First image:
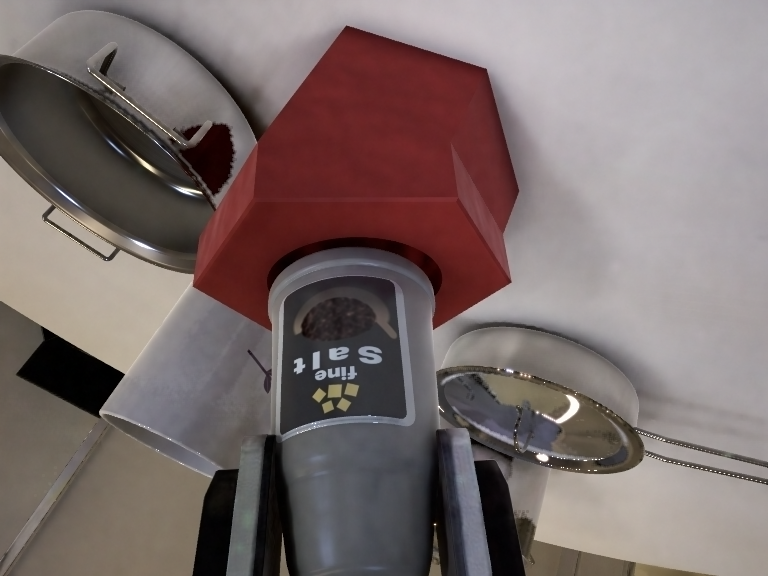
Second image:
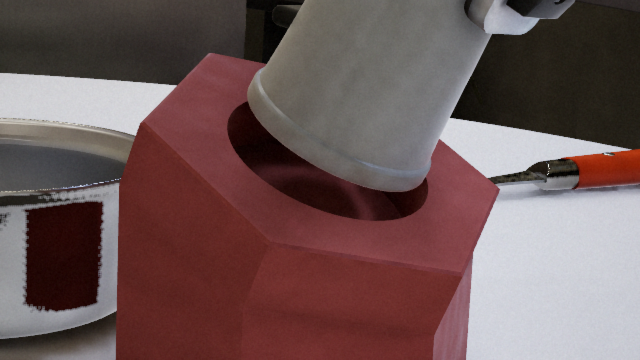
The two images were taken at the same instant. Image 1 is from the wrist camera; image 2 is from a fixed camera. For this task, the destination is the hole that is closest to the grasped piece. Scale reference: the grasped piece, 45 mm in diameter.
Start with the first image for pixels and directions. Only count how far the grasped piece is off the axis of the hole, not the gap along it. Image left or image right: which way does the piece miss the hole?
Image left

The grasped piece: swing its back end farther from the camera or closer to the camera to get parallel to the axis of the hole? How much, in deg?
farther, 9 degrees

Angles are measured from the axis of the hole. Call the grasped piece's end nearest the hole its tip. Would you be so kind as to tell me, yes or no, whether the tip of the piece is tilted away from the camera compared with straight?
Yes

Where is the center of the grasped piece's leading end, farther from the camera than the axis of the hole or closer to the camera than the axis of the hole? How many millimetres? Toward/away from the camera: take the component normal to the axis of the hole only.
closer, 0.5 mm

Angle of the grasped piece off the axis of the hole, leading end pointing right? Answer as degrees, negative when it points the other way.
0

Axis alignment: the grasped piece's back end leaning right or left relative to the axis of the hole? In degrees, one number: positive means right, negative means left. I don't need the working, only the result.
0
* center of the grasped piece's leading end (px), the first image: [352, 299]
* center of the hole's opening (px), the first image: [355, 286]
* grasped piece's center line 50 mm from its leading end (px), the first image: [357, 480]
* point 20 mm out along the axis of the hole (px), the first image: [357, 352]
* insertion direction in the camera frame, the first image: [-0.05, -0.87, 0.48]
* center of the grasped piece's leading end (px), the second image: [333, 137]
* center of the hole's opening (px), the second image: [328, 155]
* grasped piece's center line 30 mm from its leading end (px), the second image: [394, 25]
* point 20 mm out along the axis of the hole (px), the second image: [359, 82]
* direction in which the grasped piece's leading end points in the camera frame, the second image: [-0.44, 0.81, 0.37]
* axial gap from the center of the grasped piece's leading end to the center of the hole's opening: 4.3 mm
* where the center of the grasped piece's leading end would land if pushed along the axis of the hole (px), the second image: [327, 153]
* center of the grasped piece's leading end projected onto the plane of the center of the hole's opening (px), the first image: [351, 285]

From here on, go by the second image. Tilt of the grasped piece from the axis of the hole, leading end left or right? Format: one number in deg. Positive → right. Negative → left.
-6

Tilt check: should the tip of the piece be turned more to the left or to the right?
right
